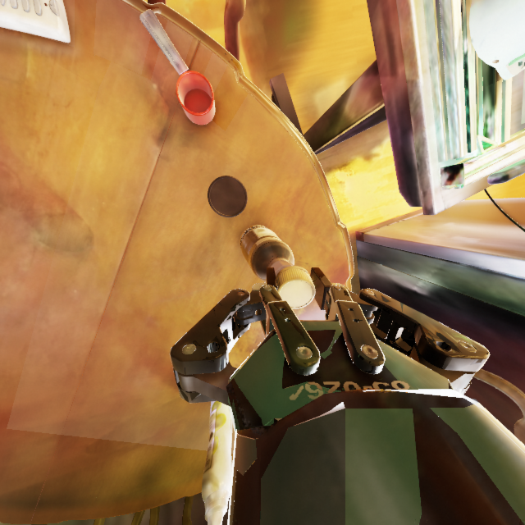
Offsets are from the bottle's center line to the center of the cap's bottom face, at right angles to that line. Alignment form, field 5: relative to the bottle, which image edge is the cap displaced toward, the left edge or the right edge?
Right edge

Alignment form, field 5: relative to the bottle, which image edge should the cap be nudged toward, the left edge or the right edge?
Left edge

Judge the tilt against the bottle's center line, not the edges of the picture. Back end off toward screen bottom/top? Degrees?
Toward screen bottom, 12°

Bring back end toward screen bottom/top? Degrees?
Toward screen top, 12°

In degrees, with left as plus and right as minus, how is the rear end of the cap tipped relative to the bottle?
+9°
